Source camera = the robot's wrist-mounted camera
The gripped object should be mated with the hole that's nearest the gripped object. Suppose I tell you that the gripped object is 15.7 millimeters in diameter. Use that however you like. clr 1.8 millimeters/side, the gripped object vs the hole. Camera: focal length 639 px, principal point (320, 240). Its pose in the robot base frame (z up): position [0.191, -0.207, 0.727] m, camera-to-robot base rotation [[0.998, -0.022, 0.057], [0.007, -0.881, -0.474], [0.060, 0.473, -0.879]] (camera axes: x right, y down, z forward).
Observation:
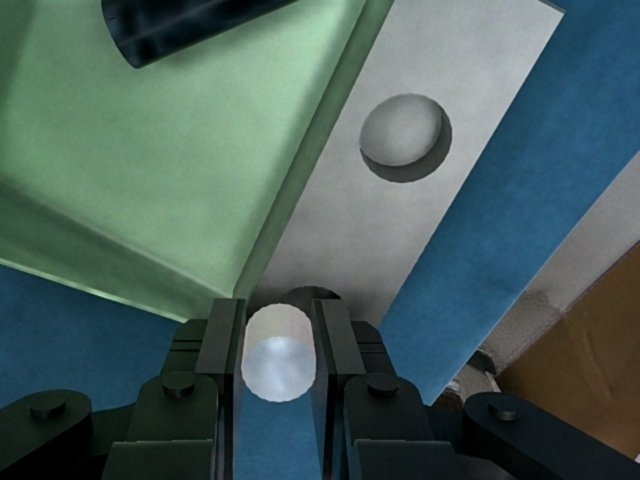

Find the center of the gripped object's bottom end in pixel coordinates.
(279, 334)
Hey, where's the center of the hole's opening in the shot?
(309, 320)
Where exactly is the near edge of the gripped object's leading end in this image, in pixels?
(277, 302)
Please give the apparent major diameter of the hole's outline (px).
82
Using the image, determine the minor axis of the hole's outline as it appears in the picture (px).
67
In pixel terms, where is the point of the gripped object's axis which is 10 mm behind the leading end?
(279, 355)
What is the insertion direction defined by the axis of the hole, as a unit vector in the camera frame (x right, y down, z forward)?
[-0.06, -0.47, 0.88]
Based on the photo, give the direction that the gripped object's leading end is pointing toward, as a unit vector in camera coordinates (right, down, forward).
[-0.06, -0.31, 0.95]
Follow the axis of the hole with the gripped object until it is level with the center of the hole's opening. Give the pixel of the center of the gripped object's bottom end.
(279, 320)
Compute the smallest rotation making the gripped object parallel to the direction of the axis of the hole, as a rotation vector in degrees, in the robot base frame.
[10, 0, 0]
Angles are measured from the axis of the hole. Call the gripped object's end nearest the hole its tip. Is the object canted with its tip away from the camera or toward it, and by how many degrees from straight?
Tip away from the camera, 10.3°
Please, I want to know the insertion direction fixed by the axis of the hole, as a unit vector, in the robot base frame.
[0.00, 0.00, -1.00]
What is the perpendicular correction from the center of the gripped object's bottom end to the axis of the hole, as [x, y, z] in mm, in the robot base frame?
[7.1, -0.2, 0.0]
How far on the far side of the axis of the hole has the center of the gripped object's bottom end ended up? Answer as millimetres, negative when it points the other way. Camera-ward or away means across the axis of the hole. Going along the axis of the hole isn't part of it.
-0.4
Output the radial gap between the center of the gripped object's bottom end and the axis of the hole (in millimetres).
7.1
